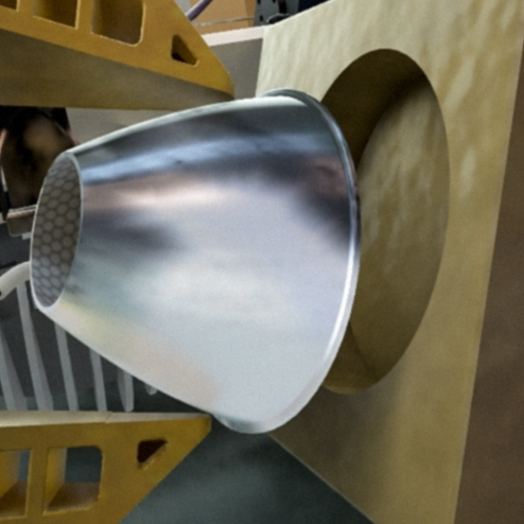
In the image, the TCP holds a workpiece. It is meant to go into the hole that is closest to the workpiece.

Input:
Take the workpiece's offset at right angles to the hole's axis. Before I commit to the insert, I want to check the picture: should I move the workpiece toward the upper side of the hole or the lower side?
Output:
Move it toward the upper side in the picture.
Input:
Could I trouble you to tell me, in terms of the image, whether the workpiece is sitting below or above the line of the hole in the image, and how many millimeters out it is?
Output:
Below, 11 mm
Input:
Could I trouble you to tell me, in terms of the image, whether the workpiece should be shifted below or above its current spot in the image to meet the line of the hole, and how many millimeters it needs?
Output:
Above, 11 mm
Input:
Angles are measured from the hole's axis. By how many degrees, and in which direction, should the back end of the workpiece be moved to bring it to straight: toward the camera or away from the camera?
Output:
9°, away from the camera
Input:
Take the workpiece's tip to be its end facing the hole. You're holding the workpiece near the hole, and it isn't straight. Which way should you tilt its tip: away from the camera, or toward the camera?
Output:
toward
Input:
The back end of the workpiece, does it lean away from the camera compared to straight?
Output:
No
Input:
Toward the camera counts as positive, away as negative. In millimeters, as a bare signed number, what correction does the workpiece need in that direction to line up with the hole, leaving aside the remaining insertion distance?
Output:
7
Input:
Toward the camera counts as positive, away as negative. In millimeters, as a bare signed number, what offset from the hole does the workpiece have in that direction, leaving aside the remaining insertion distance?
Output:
-7
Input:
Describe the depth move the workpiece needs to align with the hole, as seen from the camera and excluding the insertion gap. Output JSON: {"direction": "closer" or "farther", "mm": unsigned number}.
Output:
{"direction": "closer", "mm": 7}
